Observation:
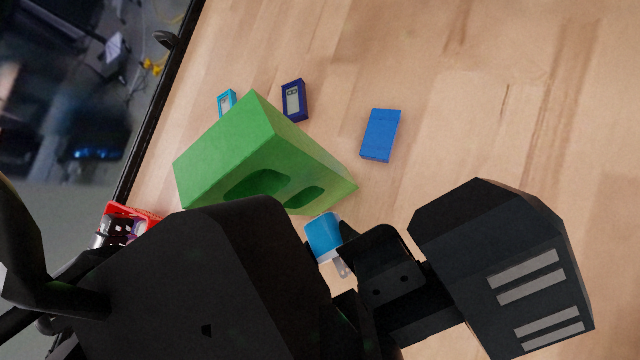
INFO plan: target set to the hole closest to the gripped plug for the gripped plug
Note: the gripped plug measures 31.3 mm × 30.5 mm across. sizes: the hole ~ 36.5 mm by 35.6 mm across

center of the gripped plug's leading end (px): x=320, y=218
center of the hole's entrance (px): x=304, y=198
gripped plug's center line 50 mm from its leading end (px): x=346, y=275
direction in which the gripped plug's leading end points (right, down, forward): [-0.42, -0.81, 0.41]
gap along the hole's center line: 21.5 mm
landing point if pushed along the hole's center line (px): x=309, y=198
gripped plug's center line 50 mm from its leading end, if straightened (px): x=348, y=274

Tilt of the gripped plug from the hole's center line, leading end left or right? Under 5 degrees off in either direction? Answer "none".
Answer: none

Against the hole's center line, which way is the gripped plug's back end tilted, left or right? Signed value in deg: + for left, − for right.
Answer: 1

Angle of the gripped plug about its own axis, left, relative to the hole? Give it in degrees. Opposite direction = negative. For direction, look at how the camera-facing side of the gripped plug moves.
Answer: -2

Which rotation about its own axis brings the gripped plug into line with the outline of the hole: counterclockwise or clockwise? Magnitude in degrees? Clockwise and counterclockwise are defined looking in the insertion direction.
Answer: counterclockwise, 2 degrees

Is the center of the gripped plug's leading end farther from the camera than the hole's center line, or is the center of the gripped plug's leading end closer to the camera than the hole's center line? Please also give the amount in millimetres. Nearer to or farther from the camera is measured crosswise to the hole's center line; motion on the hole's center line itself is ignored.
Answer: Can't tell exactly from this view: somewhere between 4.0 mm farther and 16.0 mm farther. A closer look or another angle would help.
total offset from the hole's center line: 8.7 mm
